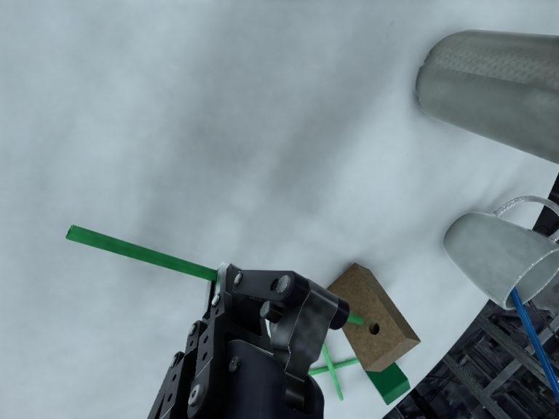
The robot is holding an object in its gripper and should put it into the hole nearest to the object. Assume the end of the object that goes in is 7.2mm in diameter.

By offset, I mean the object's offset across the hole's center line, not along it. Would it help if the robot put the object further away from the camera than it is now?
No

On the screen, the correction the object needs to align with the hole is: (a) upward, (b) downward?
(b) downward

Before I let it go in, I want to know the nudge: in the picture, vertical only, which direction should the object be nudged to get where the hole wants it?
Down

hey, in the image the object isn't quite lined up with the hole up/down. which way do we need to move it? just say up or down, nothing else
down
